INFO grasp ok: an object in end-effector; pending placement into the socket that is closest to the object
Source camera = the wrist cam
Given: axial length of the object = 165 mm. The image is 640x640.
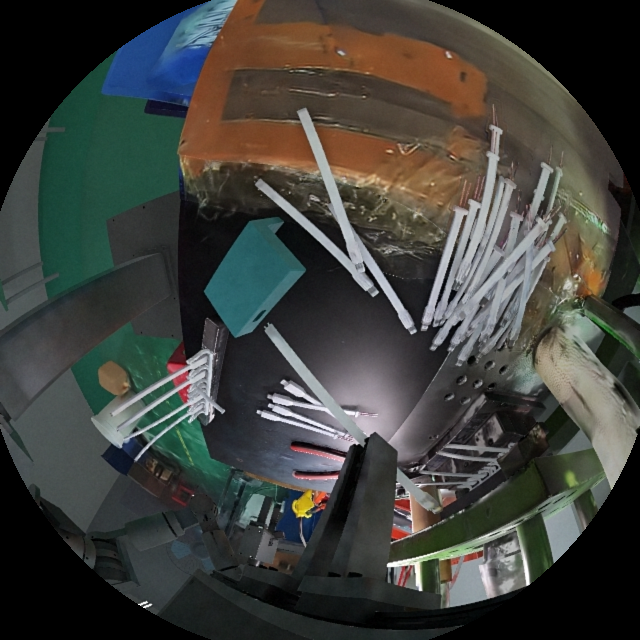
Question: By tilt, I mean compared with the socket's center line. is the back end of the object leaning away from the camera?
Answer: no
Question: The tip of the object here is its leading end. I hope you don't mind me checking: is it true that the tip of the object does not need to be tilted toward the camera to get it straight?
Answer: No
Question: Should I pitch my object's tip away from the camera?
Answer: No.
